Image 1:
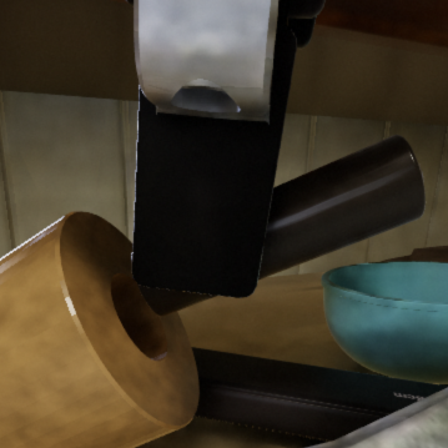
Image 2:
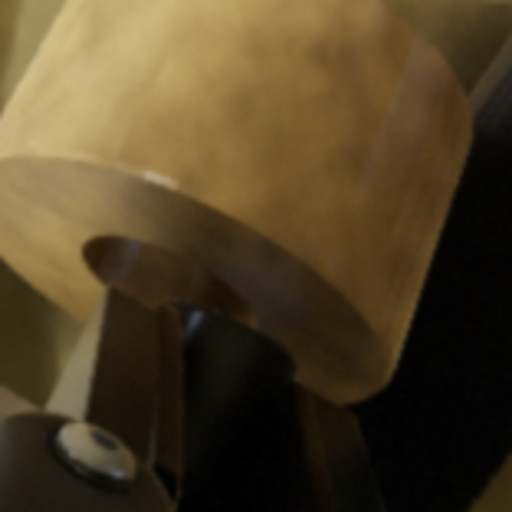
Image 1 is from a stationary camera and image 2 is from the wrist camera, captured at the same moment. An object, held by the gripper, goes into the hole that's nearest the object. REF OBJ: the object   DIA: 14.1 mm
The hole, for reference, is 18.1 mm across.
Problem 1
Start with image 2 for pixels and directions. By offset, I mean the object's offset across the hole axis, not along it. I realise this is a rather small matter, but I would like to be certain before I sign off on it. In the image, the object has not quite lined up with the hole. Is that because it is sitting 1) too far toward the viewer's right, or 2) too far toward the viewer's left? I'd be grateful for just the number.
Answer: 1

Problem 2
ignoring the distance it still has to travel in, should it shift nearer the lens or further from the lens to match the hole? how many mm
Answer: further from the lens, 3.1 mm

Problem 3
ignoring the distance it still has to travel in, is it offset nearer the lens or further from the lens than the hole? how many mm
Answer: nearer the lens, 3.1 mm

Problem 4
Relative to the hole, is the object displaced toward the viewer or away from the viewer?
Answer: Toward the viewer

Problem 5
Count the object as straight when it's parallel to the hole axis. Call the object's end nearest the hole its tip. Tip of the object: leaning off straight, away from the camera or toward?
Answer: Toward

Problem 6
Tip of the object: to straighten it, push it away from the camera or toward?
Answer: Away
